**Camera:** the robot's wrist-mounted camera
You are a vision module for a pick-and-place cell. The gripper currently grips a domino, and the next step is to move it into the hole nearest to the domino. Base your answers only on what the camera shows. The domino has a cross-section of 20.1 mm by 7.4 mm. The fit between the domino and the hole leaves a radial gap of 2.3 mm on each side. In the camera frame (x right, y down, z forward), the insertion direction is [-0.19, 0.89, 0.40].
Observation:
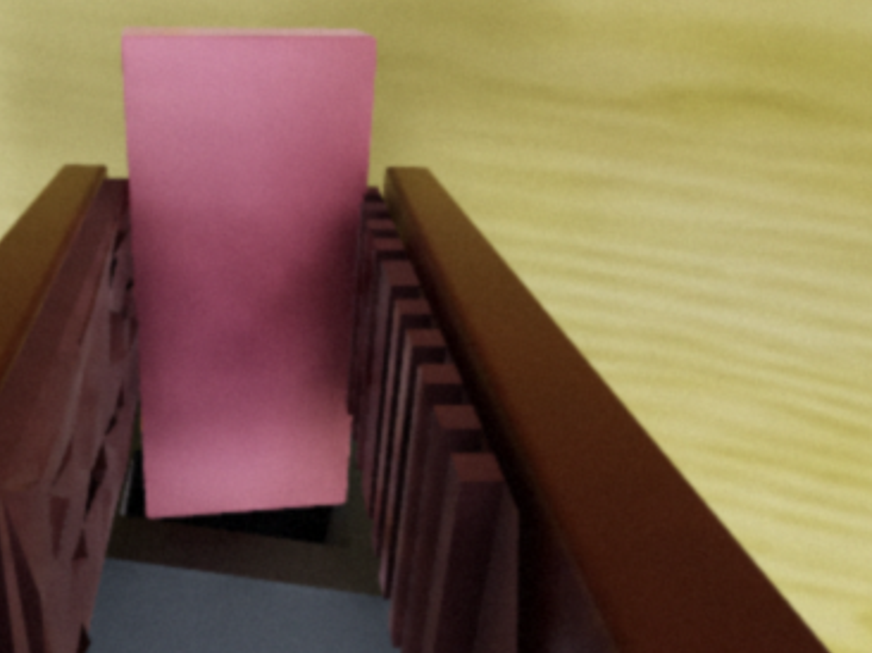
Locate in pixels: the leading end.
x=244, y=490
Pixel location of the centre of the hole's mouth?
x=237, y=496
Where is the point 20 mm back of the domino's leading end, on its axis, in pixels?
x=245, y=314
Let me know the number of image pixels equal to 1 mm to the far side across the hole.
5.5
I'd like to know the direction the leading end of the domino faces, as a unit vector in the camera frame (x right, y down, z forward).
[-0.02, 0.91, 0.41]
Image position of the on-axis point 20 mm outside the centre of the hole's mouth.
x=272, y=337
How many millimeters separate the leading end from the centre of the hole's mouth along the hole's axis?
4 mm
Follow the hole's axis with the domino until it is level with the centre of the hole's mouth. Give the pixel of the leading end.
x=236, y=523
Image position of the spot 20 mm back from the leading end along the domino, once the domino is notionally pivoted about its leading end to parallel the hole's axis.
x=282, y=318
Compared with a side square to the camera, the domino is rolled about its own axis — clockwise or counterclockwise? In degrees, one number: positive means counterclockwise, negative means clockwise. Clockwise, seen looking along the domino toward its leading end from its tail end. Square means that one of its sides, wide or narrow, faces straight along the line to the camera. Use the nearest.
7
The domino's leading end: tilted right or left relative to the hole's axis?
Right
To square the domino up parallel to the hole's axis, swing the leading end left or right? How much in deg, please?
10° left
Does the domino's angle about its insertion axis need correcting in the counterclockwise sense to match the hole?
No.
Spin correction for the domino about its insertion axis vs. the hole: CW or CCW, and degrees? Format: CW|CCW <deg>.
CW 8
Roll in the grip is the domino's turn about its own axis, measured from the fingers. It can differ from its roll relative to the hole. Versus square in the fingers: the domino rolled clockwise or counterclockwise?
Counterclockwise
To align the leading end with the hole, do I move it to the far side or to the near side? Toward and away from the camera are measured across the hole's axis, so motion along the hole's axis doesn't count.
Far side
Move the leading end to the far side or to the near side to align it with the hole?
Far side
